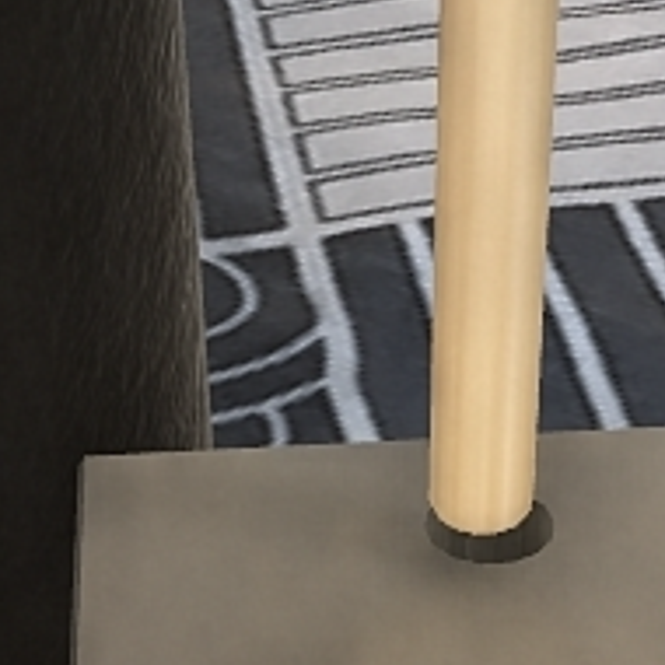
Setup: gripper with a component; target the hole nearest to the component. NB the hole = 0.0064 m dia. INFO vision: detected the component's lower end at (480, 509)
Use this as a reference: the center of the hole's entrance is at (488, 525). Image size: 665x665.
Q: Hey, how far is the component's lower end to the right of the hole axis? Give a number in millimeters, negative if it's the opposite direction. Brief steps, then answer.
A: Bottom at (480, 509), hole at (488, 525)
Gap along the axis ≈ 2.4 mm
Pushed straight in, it lands at (479, 549)
Its miss has a component of 8.7 px left
Scale that way ≈ 20.71 px/mm
Offset = 8.7 / 20.71 = 0.4 mm
Answer: -0.4
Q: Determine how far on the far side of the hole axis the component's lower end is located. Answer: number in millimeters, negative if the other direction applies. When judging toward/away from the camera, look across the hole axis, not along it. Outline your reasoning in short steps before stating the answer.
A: Bottom at (480, 509), hole at (488, 525)
Gap along the axis ≈ 2.4 mm
Pushed straight in, it lands at (479, 549)
Its miss has a component of 24.3 px to the near side
Scale that way ≈ 12.13 px/mm
Offset = 24.3 / 12.13 = 2.0 mm
Answer: -2.0
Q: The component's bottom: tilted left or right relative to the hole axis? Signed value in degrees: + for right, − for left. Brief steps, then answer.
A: Bottom at (480, 509)
20 mm back along its center line: (493, 150)
If it were straight, that would be at (485, 144)
The difference has a component of 8.7 px right
At about 23.37 px/mm, that's 8.7 / 23.37 = 0.4 mm
Its upper end leans asin(0.4 / 20) = 1° that way, so its bottom points left
Answer: -1
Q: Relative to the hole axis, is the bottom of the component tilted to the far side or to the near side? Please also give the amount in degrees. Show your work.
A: If it were straight, the component would be seen about 54° from end-on
It's seen about 52° from end-on
Its upper end leans 54 - 52 = 2° to the near side, so its bottom points to the far side
Answer: 2 deg to the far side
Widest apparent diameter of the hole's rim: 131 px
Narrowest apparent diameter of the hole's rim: 75 px
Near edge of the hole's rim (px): (488, 564)
